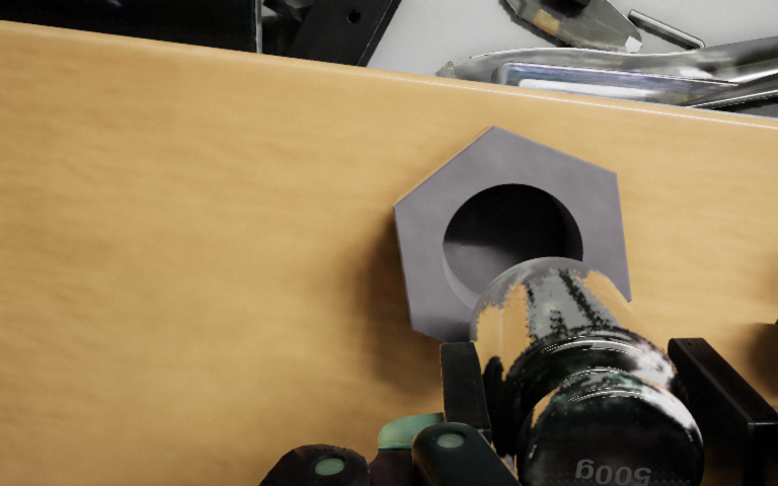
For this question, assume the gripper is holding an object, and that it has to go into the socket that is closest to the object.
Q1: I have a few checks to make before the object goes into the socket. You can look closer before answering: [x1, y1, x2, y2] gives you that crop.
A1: [290, 66, 710, 486]
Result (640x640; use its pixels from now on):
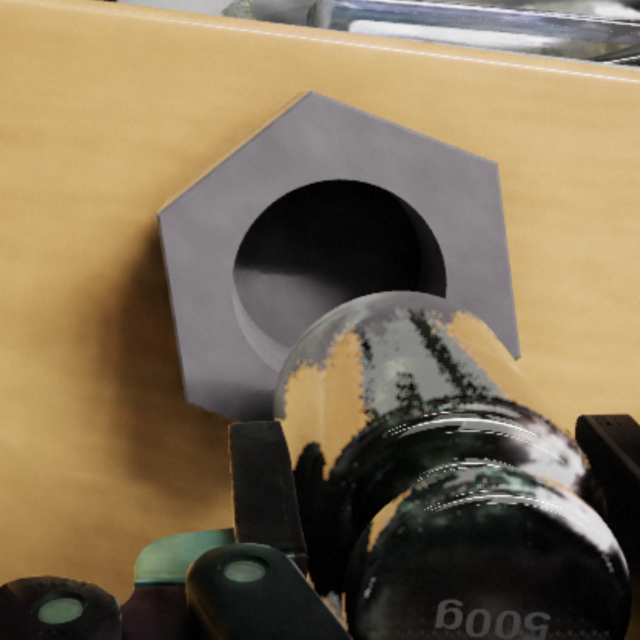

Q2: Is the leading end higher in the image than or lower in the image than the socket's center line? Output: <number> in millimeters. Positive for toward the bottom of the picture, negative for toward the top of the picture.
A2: 13.7

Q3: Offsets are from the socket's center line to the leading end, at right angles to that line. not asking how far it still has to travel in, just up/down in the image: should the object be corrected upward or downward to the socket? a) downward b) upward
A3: b

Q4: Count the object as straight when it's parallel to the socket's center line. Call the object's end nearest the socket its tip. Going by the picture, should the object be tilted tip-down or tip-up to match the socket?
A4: tip-down

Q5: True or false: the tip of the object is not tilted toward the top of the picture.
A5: False

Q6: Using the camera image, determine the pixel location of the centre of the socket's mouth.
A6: x=338, y=286

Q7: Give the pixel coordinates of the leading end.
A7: x=392, y=402

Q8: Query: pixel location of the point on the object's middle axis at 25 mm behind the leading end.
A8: x=426, y=475

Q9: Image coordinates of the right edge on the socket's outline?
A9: x=446, y=287

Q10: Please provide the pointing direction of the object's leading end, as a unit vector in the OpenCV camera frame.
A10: [0.01, -0.29, 0.96]

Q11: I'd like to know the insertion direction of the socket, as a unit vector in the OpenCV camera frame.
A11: [0.07, -0.14, 0.99]

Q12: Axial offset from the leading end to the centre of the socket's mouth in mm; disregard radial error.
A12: Unclear from nearly end-on: about 24 to 47 mm. A look from the side would settle it.

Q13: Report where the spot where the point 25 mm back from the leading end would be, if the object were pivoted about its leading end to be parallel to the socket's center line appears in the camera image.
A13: x=415, y=447

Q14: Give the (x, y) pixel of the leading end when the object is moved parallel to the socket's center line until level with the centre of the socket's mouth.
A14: x=371, y=360
